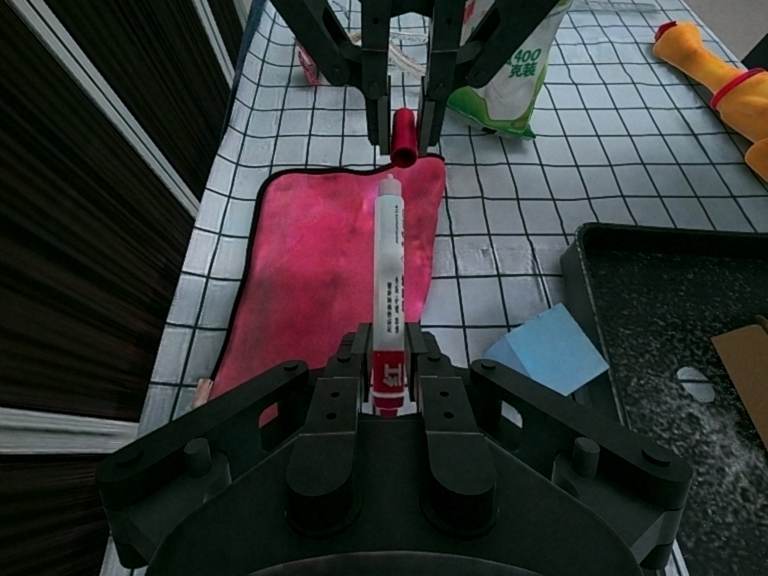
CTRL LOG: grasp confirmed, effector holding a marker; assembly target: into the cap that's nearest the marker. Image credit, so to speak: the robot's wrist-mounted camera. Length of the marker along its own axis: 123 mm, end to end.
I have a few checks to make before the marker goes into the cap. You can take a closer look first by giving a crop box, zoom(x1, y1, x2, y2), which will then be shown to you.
zoom(240, 110, 450, 320)
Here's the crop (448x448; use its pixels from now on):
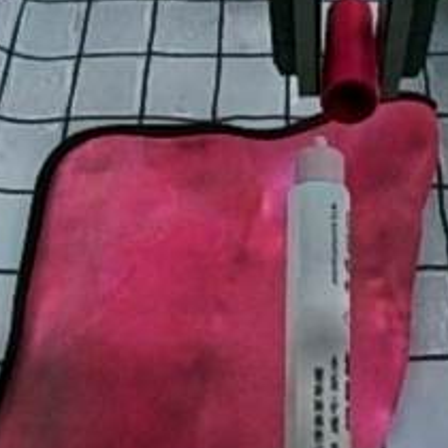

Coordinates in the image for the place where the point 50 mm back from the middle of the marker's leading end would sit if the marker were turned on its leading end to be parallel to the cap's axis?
(314, 307)

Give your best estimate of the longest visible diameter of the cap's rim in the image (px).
50 px

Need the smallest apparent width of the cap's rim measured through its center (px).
40 px

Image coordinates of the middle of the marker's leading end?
(318, 136)

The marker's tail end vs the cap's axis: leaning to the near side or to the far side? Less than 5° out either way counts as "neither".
far side

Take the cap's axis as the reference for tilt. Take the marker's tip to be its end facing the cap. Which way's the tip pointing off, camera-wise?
Toward the camera.

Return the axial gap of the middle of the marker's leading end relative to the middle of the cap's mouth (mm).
21.3 mm

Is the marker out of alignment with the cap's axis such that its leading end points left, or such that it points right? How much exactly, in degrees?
left, 0.6°

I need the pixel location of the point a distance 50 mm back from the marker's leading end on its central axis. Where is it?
(318, 330)

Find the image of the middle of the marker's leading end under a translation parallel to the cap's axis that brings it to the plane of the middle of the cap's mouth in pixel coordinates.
(320, 77)

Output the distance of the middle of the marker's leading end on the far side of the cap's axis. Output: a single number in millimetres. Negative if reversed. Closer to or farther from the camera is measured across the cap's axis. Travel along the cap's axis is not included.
-8.6

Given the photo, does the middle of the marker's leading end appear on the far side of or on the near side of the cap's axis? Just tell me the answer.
near side

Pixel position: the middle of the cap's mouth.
(349, 103)

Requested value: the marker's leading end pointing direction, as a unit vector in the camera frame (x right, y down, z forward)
[0.01, -0.98, 0.17]
